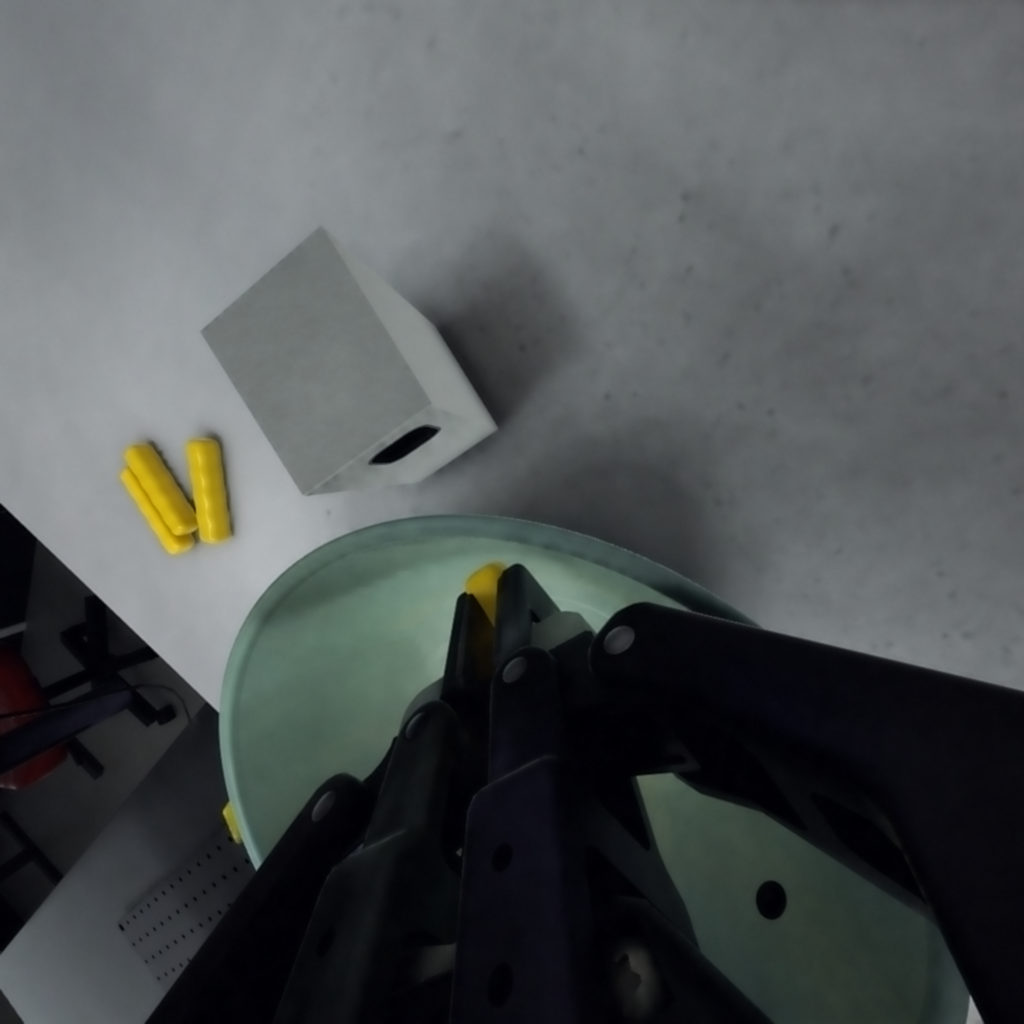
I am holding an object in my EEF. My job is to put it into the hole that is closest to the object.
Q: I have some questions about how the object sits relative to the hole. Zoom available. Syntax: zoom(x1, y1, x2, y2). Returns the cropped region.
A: zoom(330, 400, 570, 640)
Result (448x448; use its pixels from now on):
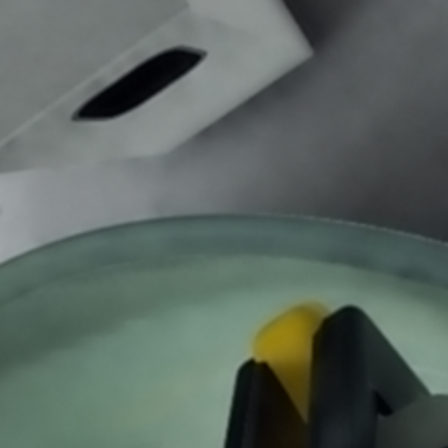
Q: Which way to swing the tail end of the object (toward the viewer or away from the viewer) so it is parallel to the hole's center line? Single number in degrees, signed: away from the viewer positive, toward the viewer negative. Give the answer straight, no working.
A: 7
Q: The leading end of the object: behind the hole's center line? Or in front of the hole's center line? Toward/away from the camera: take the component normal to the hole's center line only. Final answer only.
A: Behind
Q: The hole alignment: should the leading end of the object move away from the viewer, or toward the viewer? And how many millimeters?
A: Toward, 2.3 mm
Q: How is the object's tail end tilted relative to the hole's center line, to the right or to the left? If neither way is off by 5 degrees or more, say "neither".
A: neither
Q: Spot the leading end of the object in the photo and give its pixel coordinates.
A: (280, 314)
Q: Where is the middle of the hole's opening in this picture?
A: (141, 85)
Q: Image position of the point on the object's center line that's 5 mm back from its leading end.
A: (300, 344)
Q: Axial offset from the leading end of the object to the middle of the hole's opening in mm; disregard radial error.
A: 37.9 mm
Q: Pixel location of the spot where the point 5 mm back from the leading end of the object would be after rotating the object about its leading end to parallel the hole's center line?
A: (299, 344)
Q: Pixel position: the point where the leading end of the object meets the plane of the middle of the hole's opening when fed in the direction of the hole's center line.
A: (141, 90)
